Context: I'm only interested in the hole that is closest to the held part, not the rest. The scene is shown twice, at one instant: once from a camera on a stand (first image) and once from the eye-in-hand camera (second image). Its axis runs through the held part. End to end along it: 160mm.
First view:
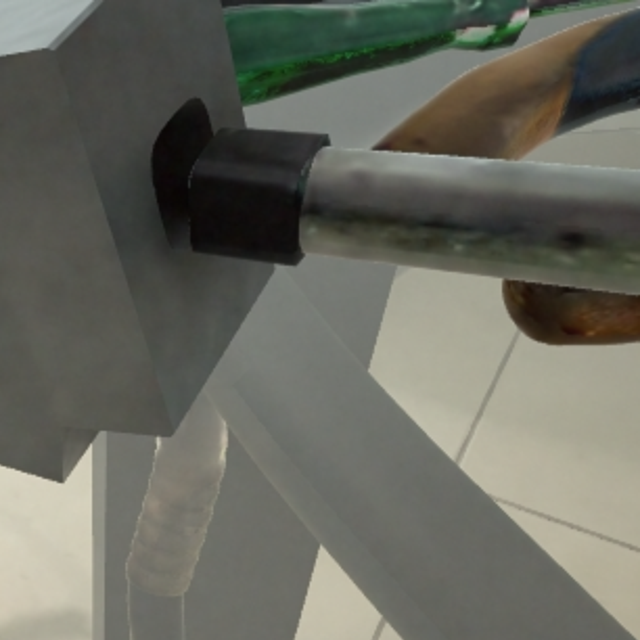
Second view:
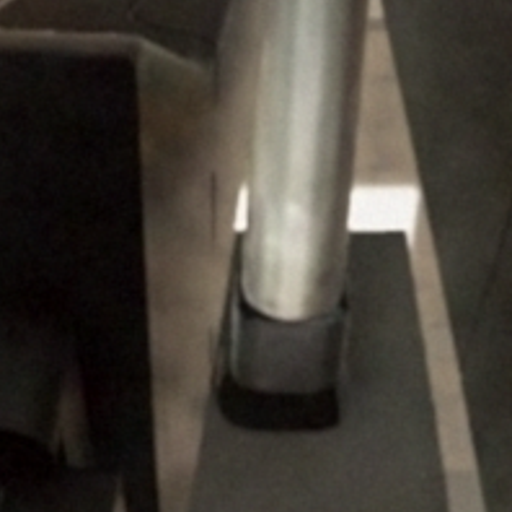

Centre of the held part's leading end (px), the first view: [203, 190]
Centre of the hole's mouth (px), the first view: [188, 175]
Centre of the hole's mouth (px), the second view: [283, 379]
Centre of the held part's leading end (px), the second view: [286, 361]
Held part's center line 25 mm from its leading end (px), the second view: [297, 223]
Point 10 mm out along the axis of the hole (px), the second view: [290, 340]
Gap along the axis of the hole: 1.8 mm
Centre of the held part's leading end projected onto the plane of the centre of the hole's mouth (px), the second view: [285, 367]
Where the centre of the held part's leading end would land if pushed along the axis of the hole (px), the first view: [190, 190]

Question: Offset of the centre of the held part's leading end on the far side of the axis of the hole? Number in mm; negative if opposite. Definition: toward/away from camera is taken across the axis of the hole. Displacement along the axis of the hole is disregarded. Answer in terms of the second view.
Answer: +2.0

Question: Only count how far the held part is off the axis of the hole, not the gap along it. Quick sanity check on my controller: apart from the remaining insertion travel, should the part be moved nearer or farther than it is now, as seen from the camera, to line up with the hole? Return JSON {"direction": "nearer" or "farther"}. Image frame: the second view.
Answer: {"direction": "nearer"}

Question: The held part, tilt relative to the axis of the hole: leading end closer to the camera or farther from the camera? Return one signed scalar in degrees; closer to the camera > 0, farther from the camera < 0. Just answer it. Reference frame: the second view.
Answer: +10

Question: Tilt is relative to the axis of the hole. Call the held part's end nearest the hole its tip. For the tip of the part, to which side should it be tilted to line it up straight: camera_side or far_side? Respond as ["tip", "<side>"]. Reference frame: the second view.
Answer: ["tip", "far_side"]
